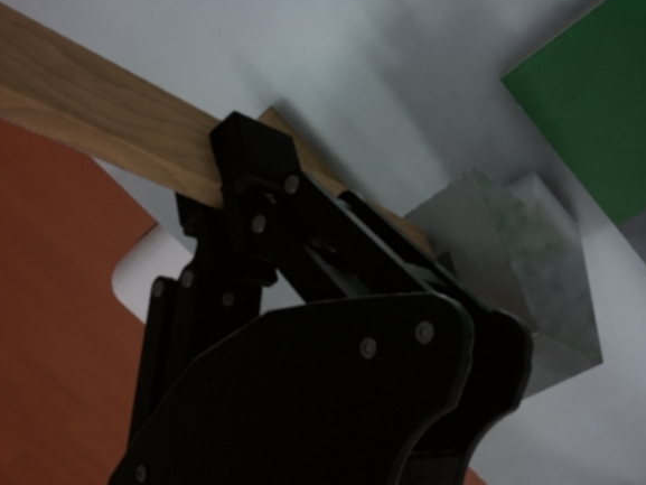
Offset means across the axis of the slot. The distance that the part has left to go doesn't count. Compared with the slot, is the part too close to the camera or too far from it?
Too far
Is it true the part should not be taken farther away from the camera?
Yes
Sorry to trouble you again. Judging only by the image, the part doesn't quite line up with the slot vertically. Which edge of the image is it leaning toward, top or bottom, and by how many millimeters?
Top, 4.5 mm
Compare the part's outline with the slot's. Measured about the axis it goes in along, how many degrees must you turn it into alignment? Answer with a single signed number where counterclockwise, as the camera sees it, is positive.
-6 degrees
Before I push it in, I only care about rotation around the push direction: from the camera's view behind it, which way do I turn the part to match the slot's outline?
Clockwise
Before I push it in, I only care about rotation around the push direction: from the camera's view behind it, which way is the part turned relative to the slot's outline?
Counterclockwise
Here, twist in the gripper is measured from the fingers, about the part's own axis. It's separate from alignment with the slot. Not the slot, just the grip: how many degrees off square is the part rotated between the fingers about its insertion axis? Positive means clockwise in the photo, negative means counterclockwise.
-7°
